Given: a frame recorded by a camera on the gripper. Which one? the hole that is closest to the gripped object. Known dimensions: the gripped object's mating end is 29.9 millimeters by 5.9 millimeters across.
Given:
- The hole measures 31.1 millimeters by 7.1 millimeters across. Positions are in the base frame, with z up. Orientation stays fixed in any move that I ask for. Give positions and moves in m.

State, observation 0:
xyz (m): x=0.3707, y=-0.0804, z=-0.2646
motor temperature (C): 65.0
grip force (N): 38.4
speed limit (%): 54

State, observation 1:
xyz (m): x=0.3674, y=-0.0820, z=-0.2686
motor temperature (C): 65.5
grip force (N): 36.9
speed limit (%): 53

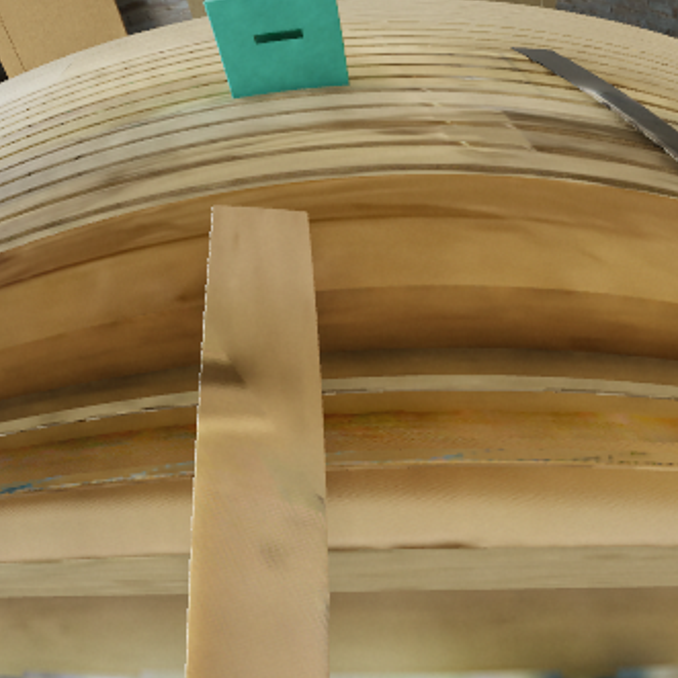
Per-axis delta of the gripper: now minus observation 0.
x=-0.0033, y=-0.0016, z=-0.0040
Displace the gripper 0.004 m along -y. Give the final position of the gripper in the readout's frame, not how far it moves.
x=0.3674, y=-0.0860, z=-0.2686
